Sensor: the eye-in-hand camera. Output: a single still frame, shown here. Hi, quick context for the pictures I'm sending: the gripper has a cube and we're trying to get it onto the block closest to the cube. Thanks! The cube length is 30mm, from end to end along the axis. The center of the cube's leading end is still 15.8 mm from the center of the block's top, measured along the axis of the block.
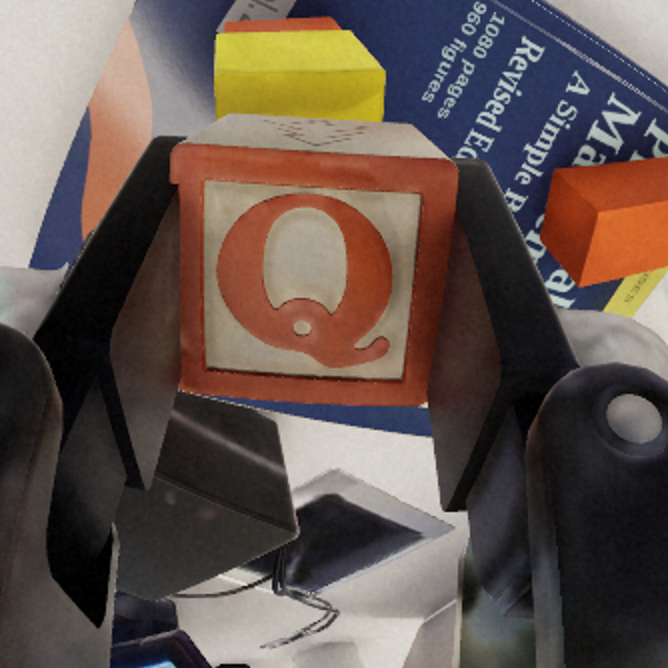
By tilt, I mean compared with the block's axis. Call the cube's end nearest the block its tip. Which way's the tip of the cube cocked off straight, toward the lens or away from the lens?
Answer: Away

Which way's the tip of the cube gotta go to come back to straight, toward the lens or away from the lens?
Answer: Toward

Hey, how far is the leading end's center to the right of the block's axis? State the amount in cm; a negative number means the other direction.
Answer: -0.08

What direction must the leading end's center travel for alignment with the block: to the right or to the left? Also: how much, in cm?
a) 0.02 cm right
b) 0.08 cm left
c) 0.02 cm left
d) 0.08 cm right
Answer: d

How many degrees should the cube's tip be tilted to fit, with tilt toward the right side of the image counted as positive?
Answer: -6°

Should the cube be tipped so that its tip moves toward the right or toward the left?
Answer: Its tip should move toward the left.

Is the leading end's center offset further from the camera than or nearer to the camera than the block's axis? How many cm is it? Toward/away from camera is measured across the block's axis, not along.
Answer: Further, 0.24 cm

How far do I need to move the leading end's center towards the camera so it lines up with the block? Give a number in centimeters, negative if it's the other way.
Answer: 0.24

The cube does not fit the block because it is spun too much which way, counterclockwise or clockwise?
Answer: clockwise

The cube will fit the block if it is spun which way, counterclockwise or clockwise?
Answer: counterclockwise
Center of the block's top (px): [301, 154]
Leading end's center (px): [314, 212]
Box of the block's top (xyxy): [213, 69, 387, 232]
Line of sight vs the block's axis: 27 deg
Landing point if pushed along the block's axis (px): [300, 167]
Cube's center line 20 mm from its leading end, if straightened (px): [340, 293]
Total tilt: 19 deg
